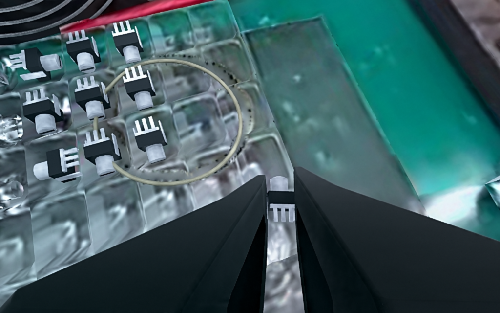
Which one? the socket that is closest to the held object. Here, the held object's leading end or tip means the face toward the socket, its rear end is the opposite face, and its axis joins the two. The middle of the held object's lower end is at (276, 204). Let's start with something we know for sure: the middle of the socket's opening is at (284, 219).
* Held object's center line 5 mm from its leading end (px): (279, 201)
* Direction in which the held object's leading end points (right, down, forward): [-0.13, 0.41, 0.90]
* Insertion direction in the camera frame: [-0.05, 0.34, 0.94]
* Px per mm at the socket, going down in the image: 2.8
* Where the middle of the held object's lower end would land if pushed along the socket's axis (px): (276, 205)
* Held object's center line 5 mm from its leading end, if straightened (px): (278, 202)
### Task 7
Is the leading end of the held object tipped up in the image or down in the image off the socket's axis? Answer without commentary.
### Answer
Down
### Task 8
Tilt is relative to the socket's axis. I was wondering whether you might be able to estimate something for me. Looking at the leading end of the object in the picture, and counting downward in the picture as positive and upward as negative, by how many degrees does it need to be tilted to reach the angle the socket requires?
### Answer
-5°
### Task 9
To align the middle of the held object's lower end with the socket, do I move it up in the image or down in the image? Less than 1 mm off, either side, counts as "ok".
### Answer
Down
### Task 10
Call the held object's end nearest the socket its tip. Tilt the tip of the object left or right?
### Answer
Right
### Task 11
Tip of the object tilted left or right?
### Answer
Left
